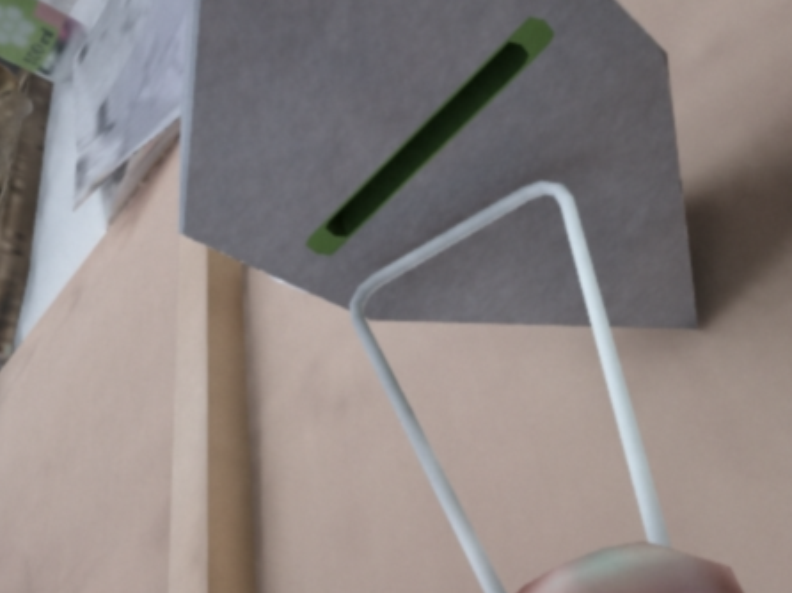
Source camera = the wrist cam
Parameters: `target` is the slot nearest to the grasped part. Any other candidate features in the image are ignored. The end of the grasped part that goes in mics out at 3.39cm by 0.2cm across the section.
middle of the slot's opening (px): (422, 146)
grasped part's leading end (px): (449, 231)
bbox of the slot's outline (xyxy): [321, 37, 534, 240]
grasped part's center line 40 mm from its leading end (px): (546, 496)
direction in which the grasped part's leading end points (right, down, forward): [-0.22, -0.63, 0.74]
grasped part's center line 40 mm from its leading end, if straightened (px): (547, 499)

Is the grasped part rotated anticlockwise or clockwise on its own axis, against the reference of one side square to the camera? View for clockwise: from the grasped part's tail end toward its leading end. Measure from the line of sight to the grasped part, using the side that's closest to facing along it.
anticlockwise

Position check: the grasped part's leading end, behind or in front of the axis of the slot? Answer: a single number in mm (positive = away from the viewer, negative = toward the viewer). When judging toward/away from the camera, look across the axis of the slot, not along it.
13.3

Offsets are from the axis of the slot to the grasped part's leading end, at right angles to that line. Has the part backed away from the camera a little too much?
Yes

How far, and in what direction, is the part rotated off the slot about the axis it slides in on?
17 degrees clockwise

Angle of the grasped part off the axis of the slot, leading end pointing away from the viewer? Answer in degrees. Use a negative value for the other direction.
1
